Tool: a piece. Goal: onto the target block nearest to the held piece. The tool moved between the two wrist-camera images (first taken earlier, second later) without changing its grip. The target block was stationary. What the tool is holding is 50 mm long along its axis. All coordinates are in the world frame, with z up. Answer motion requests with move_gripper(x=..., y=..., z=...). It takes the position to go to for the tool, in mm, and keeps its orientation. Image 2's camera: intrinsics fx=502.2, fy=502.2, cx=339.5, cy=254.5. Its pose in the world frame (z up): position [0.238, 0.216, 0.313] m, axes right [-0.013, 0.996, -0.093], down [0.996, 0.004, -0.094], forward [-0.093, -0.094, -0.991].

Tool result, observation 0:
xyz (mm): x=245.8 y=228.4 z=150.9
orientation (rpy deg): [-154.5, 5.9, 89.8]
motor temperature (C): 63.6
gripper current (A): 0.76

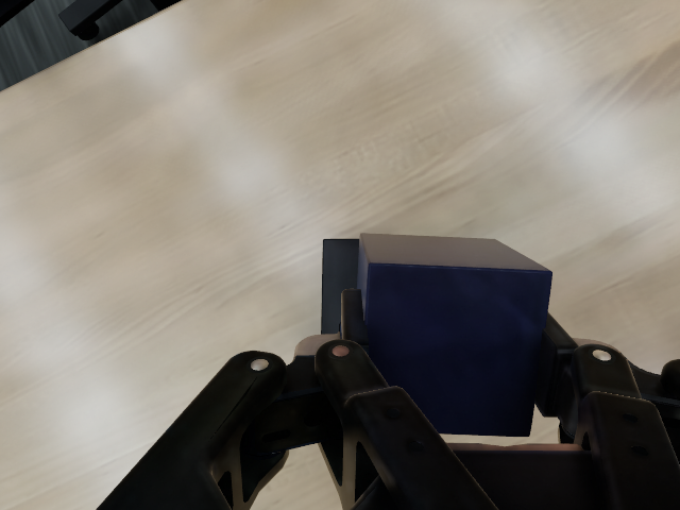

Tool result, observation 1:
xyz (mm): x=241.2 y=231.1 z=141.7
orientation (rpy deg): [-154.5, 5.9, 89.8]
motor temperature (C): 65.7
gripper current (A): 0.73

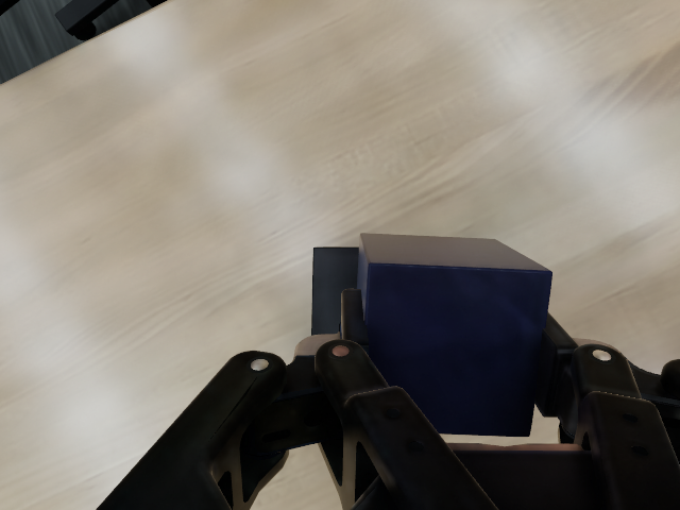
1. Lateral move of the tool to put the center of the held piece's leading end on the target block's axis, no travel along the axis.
move_gripper(x=252.3, y=220.2, z=141.7)
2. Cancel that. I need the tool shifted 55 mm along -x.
move_gripper(x=186.2, y=231.1, z=141.7)
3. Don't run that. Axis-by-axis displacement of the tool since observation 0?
x=-4.6 y=2.7 z=-9.2
